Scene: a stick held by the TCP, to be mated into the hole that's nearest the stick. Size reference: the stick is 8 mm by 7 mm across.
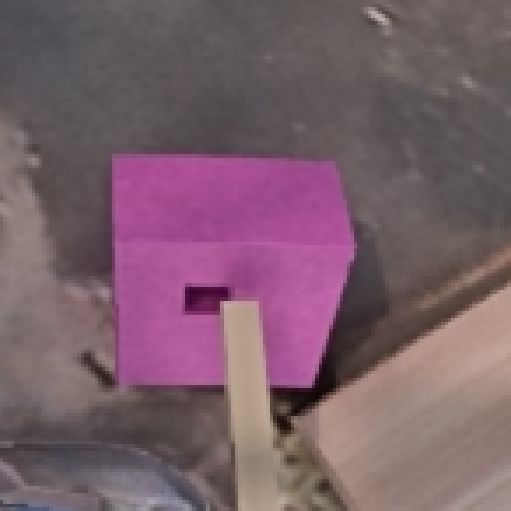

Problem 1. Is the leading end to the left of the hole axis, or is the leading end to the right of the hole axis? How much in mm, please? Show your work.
Leading end at (238, 309), hole at (208, 300)
Gap along the axis ≈ 7.9 mm
Pushed straight in, it lands at (235, 284)
Its miss has a component of 28.8 px right
Scale that way ≈ 4.35 px/mm
Offset = 28.8 / 4.35 = 6.6 mm
=> Right, 6.6 mm
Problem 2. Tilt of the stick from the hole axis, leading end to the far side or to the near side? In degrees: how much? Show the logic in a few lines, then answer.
If it were straight, the stick would be seen about 50° from end-on
It's seen about 55° from end-on
Its tail end leans 55 - 50 = 5° to the far side, so its leading end points to the near side
=> Near side, 5 deg
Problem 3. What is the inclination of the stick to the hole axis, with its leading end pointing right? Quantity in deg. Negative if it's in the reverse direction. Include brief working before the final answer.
Leading end at (238, 309)
30 mm back along its center line: (249, 425)
If it were straight, that would be at (250, 418)
The difference has a component of 1.2 px left
At about 4.8 px/mm, that's 1.2 / 4.8 = 0.2 mm
Its tail end leans asin(0.2 / 30) = 0° that way
=> 0
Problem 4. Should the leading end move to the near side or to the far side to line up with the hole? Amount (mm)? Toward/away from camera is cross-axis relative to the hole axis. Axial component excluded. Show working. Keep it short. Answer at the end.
Leading end at (238, 309), hole at (208, 300)
Gap along the axis ≈ 7.9 mm
Pushed straight in, it lands at (235, 284)
Its miss has a component of 13.5 px to the near side
Scale that way ≈ 2.79 px/mm
Offset = 13.5 / 2.79 = 4.8 mm
=> Far side, 4.8 mm
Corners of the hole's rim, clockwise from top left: (185, 285), (234, 286), (230, 314), (183, 313)
